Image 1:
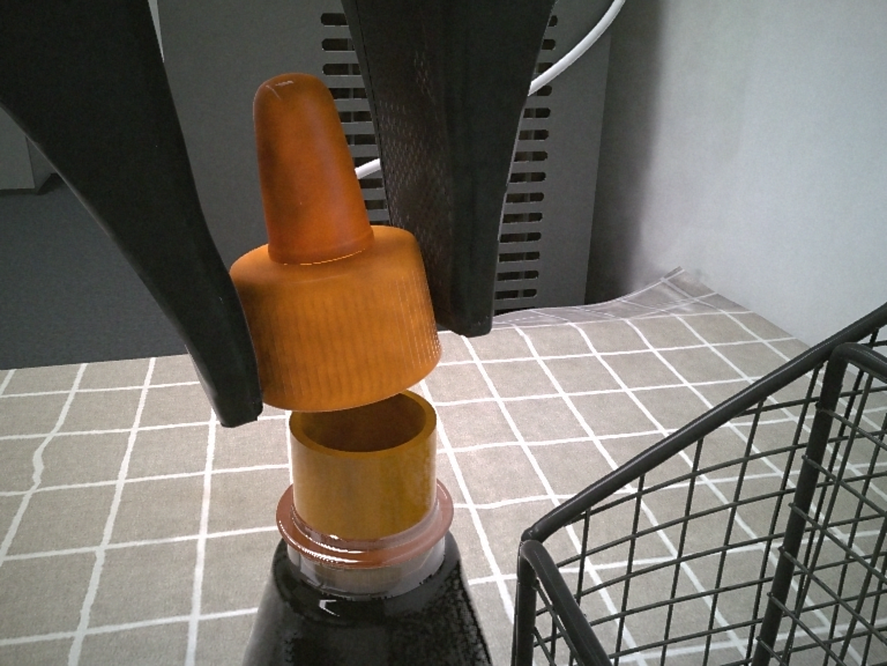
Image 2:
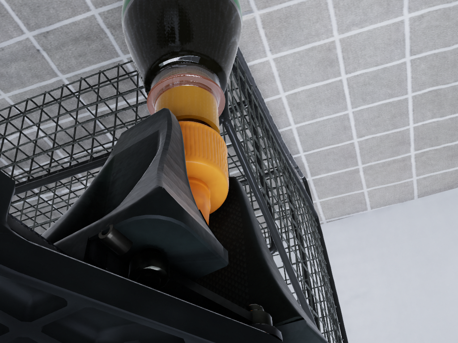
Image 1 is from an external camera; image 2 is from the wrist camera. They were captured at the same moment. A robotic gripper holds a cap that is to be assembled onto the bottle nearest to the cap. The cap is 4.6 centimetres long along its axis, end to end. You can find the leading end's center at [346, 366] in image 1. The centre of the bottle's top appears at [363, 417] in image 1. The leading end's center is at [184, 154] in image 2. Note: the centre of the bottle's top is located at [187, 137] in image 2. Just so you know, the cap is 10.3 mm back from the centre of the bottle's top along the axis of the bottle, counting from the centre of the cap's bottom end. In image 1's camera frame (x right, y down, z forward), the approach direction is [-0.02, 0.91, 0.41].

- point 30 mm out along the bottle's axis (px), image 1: [360, 249]
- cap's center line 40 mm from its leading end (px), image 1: [297, 117]
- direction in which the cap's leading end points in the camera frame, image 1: [0.13, 0.92, 0.38]
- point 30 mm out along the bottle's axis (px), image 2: [190, 202]
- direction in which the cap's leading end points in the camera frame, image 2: [-0.10, -0.68, 0.73]
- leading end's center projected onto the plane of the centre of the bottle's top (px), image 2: [183, 133]
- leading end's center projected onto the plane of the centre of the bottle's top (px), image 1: [348, 421]
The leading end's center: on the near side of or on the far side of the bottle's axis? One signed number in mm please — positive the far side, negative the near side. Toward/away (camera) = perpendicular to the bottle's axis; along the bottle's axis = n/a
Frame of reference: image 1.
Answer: -0.9
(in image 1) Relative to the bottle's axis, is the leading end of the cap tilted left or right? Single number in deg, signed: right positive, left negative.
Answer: 8.7
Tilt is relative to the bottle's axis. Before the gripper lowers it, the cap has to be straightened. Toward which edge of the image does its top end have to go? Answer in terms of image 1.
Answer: Right
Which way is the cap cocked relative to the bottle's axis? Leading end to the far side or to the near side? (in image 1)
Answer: near side
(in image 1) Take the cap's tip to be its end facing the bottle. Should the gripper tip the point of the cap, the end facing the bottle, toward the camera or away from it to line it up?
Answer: Away from it
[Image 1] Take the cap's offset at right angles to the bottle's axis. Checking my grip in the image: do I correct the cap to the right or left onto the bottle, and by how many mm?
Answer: Right, 2.6 mm
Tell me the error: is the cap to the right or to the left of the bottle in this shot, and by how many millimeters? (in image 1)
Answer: To the left, 2.6 millimeters
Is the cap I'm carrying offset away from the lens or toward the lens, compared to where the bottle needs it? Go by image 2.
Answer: It's offset toward the lens.
